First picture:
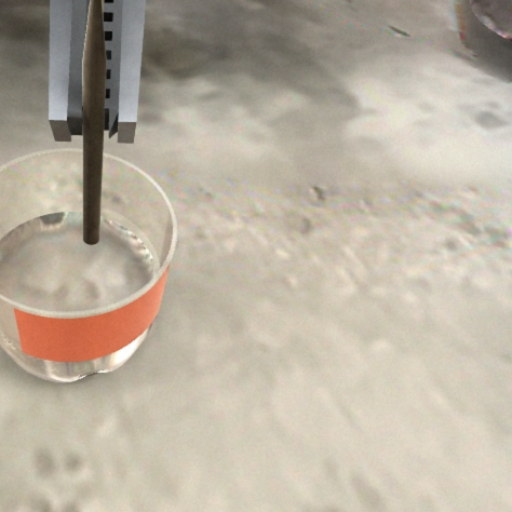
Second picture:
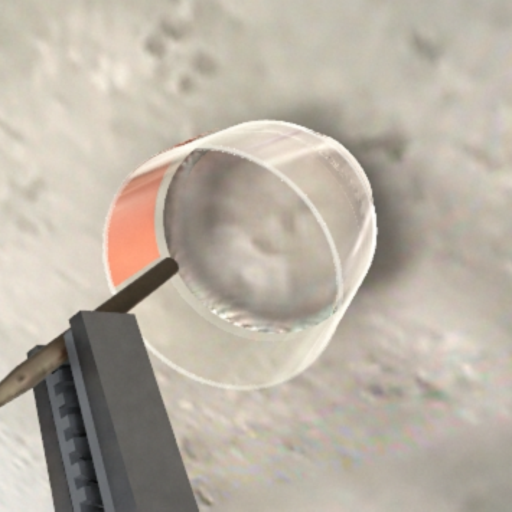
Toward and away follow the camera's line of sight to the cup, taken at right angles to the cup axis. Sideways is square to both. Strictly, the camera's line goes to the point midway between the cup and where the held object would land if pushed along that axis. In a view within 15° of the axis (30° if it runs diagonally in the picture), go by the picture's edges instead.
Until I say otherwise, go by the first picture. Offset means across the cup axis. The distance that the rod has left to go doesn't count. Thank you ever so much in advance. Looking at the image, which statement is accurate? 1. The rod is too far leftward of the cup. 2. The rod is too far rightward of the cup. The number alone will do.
2
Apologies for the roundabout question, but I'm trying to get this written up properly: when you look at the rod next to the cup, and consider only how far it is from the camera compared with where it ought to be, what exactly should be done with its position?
Move it farther from the camera
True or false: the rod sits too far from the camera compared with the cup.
False
